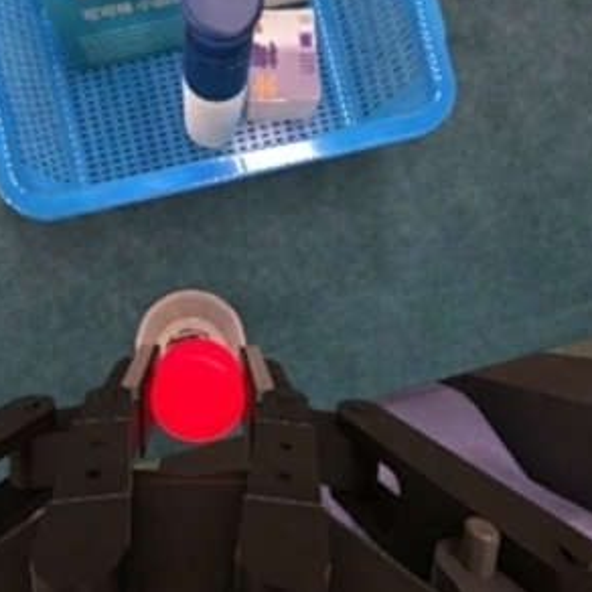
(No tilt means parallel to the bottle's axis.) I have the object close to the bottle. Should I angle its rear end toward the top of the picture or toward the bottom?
Top

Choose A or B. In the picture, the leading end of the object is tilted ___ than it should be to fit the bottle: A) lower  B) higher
B

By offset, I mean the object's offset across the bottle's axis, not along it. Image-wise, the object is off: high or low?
Low

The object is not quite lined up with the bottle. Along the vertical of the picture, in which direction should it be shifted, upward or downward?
Upward

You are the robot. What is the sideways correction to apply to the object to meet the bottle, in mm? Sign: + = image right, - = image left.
-3 mm
